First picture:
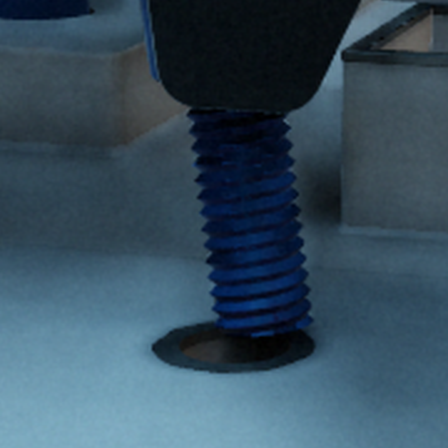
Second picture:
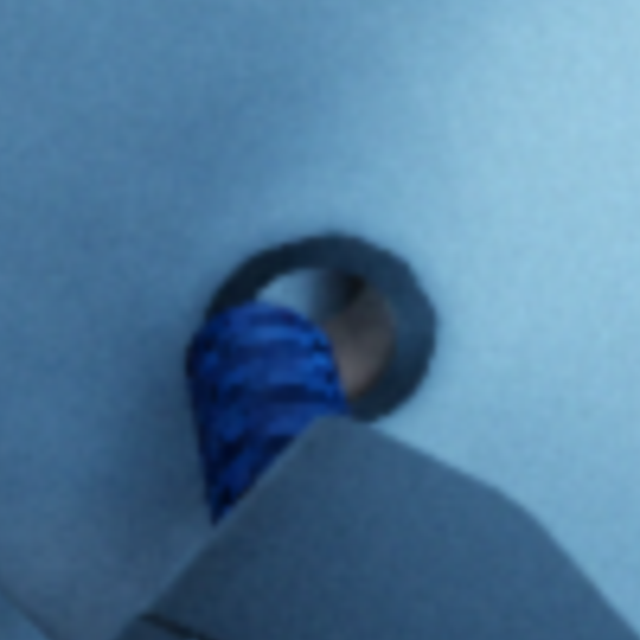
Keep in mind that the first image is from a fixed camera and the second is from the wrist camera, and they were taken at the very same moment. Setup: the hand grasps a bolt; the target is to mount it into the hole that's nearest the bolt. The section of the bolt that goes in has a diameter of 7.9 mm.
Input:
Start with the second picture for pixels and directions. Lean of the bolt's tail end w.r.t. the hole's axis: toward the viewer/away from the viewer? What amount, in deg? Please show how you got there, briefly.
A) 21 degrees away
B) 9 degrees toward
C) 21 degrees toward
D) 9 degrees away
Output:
Leading end at x=258, y=361
10 mm back along its center line: x=284, y=480
If it were straight, that would be at x=278, y=456
The difference has a component of 25.8 px away from the viewer
At about 16.98 px/mm, that's 25.8 / 16.98 = 1.5 mm
Its tail end leans asin(1.5 / 10) = 9° that way, so its leading end points toward the viewer
=> D
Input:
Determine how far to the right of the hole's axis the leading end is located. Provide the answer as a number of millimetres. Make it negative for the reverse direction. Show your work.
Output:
Leading end at x=258, y=361, hole at x=316, y=341
Gap along the axis ≈ 0.8 mm
Pushed straight in, it lands at x=257, y=353
Its miss has a component of 60.7 px to the left
Scale that way ≈ 18.59 px/mm
Offset = 60.7 / 18.59 = 3.3 mm
=> -3.3
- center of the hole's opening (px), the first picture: x=234, y=345
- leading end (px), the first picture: x=264, y=326
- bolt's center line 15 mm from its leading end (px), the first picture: x=240, y=136
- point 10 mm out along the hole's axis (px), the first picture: x=232, y=221
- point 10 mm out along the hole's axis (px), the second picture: x=341, y=435
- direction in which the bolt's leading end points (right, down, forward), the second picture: [-0.07, -0.65, 0.75]
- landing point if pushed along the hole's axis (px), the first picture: x=264, y=336
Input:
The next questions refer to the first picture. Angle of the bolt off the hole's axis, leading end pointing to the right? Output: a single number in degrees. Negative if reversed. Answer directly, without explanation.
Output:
6
